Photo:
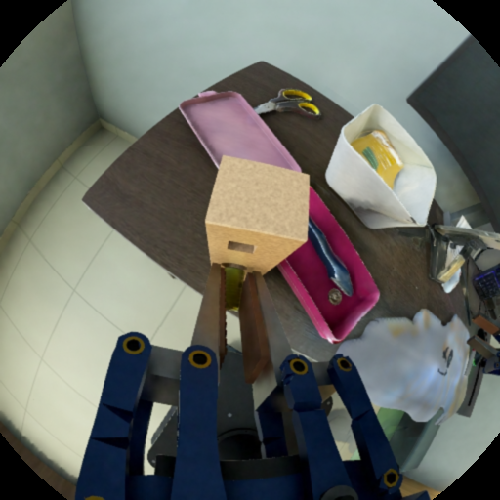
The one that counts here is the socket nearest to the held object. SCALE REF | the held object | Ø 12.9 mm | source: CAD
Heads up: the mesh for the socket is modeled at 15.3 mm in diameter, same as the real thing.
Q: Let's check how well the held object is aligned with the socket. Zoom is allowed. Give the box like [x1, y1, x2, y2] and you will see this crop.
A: [170, 230, 270, 330]
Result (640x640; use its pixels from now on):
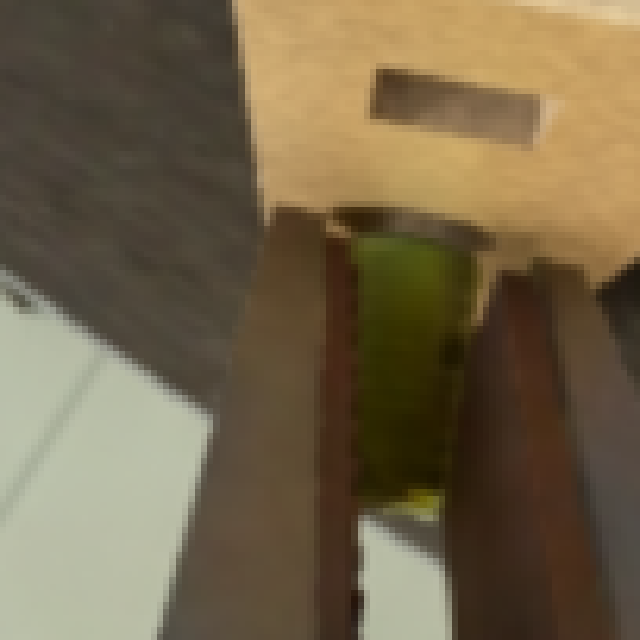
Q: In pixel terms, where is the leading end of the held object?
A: (412, 249)
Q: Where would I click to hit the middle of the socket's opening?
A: (414, 230)
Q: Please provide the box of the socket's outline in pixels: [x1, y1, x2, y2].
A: [327, 205, 501, 252]
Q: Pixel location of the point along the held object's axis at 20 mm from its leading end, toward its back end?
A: (375, 476)
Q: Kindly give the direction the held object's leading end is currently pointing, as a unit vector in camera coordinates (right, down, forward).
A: [0.14, -0.94, 0.30]
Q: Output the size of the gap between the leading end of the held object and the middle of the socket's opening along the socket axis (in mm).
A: 1.3 mm
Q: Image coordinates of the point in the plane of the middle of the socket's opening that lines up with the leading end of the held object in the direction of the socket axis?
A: (414, 234)
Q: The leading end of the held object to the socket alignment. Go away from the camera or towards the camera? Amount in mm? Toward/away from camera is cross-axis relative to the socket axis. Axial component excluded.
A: Can't tell exactly from this view: somewhere between 7.0 mm towards and 4.0 mm away. A closer look or another angle would help.
